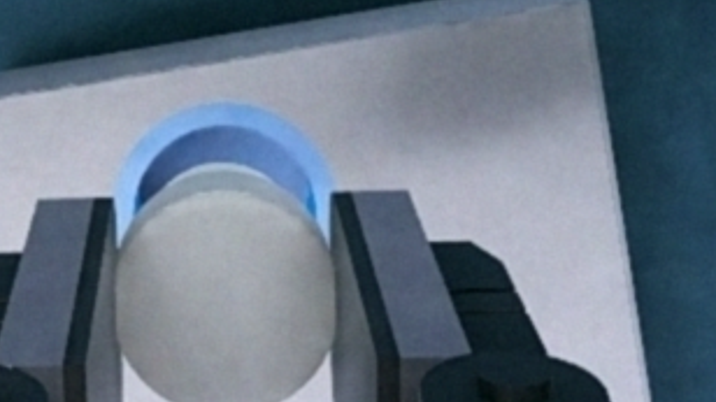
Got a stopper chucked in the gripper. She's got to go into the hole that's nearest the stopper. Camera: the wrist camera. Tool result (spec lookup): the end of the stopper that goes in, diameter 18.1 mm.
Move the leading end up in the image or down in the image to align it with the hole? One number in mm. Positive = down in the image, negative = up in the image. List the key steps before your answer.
Leading end at [221, 238], hole at [224, 216]
Gap along the axis ≈ 29.6 mm
Pushed straight in, it lands at [220, 189]
Its miss has a component of 26.2 px up in the image
Scale that way ≈ 8.04 px/mm
Offset = 26.2 / 8.04 = 3.3 mm
Answer: +3.3
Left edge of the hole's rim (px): [133, 215]
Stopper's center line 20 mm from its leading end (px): [223, 280]
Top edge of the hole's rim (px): [225, 125]
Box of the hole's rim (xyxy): [133, 125, 316, 306]
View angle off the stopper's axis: 11°
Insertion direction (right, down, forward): [0.02, -0.06, 1.00]
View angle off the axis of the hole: 11°
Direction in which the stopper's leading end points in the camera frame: [0.02, -0.06, 1.00]
